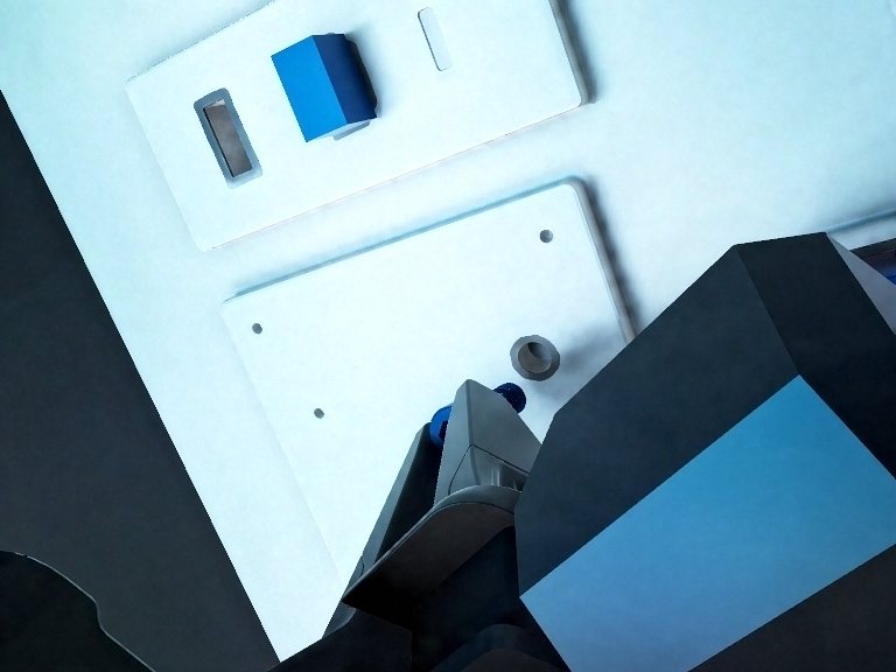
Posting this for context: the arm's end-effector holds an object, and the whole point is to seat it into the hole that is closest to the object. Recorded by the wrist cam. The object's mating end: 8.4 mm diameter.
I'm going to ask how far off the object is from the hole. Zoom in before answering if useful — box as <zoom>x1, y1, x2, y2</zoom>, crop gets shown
<zoom>490, 310, 610, 430</zoom>
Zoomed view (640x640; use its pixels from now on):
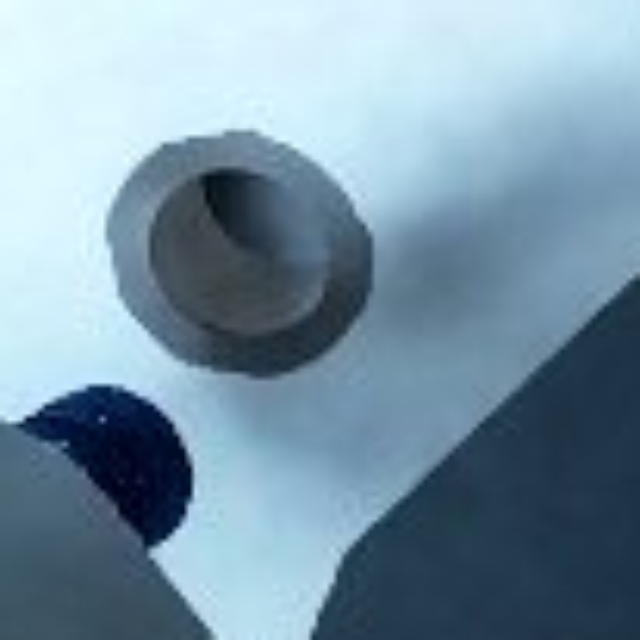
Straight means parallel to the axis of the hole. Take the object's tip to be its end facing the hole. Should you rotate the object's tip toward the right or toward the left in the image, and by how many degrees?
Toward the left, 12°
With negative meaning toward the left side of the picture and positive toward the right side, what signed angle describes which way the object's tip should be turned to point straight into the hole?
-12°
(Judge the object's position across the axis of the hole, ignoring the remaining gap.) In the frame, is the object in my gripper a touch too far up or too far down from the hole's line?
down
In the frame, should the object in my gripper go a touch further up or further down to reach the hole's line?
up
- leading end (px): [114, 467]
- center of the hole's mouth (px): [237, 255]
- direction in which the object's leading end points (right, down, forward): [0.52, -0.21, 0.83]
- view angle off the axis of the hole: 26°
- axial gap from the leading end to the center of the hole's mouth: 1.06 cm
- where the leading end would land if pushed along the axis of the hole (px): [174, 378]
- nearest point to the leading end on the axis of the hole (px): [179, 340]
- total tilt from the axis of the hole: 13°
